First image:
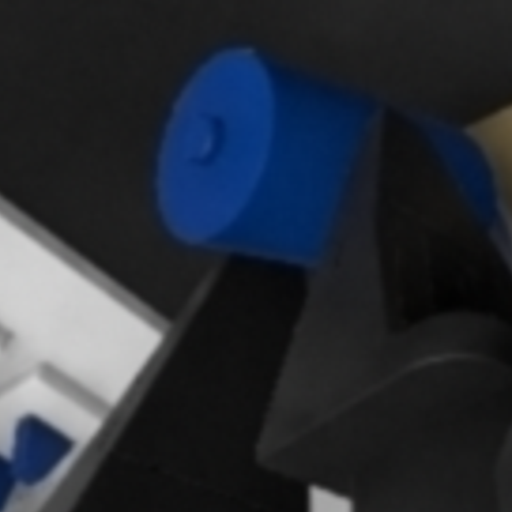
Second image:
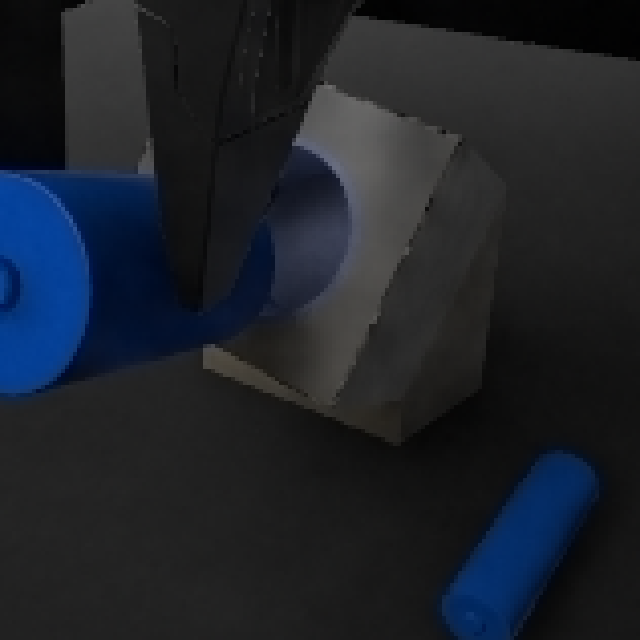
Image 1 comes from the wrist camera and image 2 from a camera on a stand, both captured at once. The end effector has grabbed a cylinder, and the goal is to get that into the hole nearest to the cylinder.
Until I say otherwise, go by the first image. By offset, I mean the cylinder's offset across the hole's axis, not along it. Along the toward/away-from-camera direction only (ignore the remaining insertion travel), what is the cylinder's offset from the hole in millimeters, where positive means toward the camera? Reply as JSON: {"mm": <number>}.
{"mm": 3.4}
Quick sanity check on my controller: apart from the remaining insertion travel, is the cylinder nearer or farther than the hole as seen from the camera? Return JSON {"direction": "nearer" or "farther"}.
{"direction": "nearer"}
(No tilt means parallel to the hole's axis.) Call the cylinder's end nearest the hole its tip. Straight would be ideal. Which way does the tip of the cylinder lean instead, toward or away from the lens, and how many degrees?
Toward the lens, 2°
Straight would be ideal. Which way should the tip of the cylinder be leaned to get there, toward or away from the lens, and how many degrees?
Away from the lens, 2°
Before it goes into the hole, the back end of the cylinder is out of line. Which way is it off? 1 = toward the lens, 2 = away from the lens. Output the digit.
2
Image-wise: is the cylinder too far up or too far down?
Too far up
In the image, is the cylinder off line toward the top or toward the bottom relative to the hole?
Toward the top
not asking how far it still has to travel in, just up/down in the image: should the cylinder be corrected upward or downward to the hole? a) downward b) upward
a
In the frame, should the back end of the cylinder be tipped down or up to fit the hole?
down
